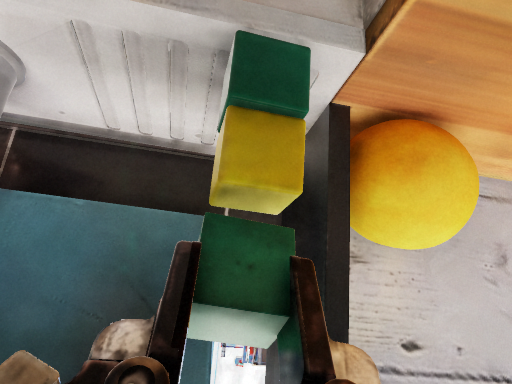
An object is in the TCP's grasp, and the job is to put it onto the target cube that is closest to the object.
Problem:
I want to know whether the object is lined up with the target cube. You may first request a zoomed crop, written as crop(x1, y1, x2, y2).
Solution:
crop(120, 80, 400, 360)
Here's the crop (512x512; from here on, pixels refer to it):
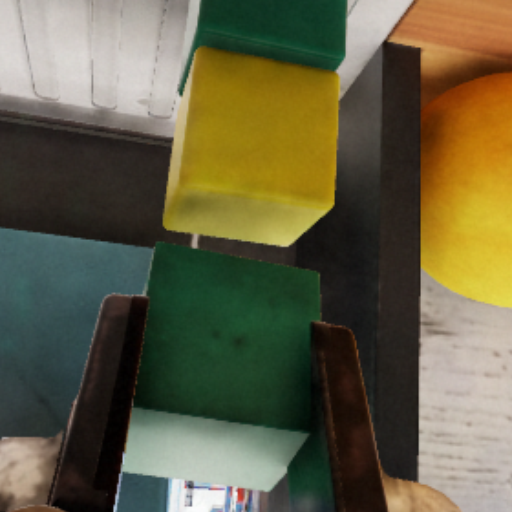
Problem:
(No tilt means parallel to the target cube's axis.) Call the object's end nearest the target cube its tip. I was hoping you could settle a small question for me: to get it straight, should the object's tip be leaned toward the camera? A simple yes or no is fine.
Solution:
Yes
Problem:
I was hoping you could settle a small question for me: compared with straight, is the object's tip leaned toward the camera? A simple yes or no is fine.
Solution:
No
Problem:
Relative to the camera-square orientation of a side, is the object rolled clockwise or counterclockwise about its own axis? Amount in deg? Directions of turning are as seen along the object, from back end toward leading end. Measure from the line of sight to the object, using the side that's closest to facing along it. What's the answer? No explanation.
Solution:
10° clockwise
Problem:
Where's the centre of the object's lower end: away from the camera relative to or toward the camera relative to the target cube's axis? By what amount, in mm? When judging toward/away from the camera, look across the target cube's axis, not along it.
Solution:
2.3 mm toward
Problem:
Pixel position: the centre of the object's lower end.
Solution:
(221, 298)
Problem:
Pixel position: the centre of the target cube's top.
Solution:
(240, 221)
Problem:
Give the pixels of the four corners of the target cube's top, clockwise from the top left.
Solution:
(177, 187), (334, 211), (290, 248), (161, 231)
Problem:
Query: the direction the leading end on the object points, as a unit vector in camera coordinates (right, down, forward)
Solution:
[0.05, -0.76, 0.65]
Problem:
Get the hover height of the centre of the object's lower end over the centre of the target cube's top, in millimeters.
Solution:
16.1
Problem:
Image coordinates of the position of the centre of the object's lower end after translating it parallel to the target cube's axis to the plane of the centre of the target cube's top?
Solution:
(229, 217)
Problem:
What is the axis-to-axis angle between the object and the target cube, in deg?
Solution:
22
